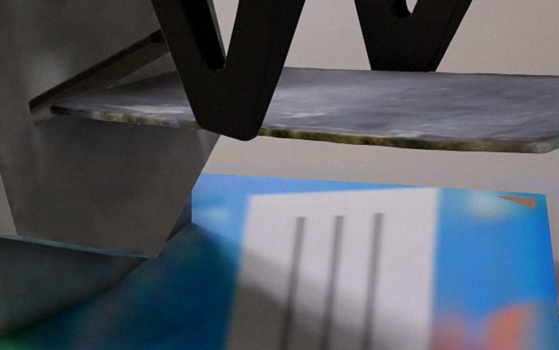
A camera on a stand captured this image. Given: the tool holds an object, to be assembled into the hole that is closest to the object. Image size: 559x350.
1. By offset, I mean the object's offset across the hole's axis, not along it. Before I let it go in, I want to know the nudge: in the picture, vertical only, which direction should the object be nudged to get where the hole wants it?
Up
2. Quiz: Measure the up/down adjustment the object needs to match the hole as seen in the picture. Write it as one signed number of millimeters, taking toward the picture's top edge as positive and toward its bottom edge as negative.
+4.1 mm
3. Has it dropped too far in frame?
Yes
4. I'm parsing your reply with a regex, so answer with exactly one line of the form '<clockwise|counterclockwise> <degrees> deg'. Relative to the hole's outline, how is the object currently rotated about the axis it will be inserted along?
clockwise 9 deg
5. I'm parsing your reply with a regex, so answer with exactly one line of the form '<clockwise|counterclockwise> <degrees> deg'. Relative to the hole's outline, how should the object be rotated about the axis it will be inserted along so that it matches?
counterclockwise 9 deg
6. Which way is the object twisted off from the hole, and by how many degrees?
Clockwise, 9°
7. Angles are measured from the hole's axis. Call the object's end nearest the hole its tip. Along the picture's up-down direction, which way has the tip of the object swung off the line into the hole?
Upward
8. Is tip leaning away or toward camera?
away
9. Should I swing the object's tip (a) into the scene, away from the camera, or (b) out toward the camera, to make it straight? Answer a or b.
b
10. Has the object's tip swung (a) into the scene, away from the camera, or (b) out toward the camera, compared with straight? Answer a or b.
a
